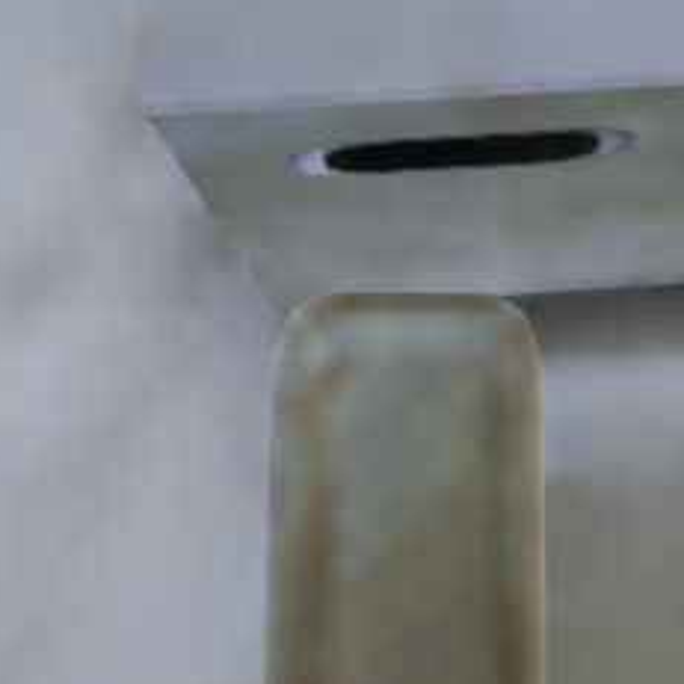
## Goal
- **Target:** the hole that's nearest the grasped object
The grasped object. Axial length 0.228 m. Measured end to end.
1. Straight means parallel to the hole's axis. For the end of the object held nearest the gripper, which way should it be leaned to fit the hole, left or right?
right

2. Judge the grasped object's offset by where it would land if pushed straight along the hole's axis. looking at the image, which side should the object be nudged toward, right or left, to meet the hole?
right

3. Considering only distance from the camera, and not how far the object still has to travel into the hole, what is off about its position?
It is too close to the camera

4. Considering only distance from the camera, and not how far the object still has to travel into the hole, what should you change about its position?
Move it farther from the camera
